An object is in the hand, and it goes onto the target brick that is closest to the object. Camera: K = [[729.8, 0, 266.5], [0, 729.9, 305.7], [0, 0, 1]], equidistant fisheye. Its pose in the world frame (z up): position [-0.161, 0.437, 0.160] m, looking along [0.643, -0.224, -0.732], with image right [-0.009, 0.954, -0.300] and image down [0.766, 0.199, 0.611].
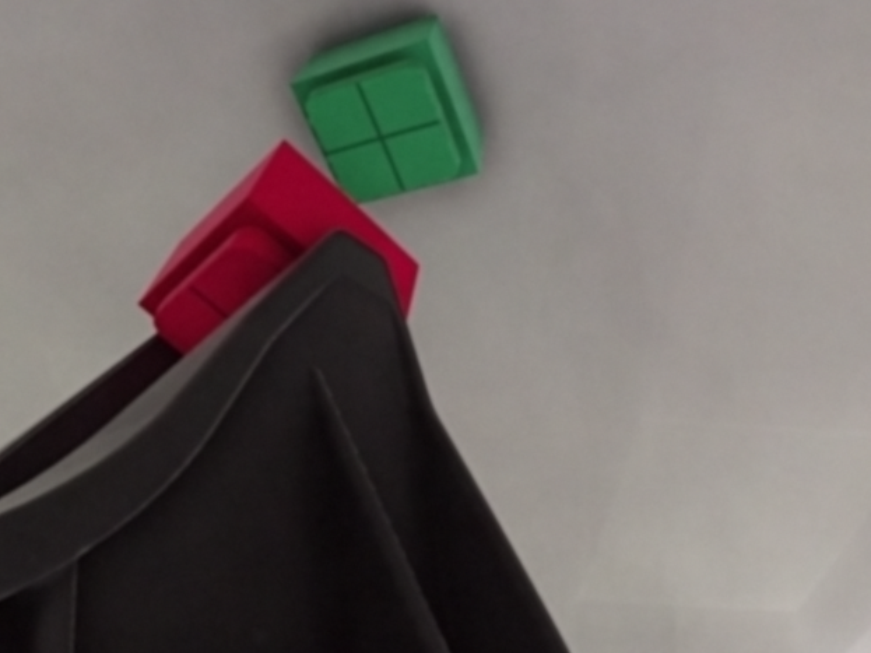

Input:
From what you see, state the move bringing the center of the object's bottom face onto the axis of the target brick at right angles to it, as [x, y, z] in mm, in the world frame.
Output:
[-8.3, 8.9, 0.0]
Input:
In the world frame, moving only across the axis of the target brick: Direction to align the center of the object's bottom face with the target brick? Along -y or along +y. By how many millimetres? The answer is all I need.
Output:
+y, 8.9 mm
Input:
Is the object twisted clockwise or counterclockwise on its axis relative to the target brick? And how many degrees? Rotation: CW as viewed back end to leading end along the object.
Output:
counterclockwise, 23.9 degrees
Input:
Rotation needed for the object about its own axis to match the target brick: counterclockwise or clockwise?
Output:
clockwise
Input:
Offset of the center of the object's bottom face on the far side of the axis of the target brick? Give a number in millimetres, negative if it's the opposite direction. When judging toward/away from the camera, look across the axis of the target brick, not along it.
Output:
+10.5
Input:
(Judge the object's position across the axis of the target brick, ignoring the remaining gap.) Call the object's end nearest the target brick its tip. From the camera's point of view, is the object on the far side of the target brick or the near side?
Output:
The far side
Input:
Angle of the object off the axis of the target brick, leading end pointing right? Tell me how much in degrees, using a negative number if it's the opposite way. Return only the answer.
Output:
-0.5
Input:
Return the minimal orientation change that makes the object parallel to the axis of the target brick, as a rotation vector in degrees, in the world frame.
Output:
[1, 0, 0]
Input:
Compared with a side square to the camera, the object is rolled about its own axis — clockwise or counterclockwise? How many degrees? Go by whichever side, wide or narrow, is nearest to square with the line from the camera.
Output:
clockwise, 20.4 degrees
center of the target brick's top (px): [381, 138]
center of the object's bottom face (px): [294, 252]
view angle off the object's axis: 37.8 degrees
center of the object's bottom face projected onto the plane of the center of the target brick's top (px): [337, 165]
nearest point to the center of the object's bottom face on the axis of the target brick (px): [346, 222]
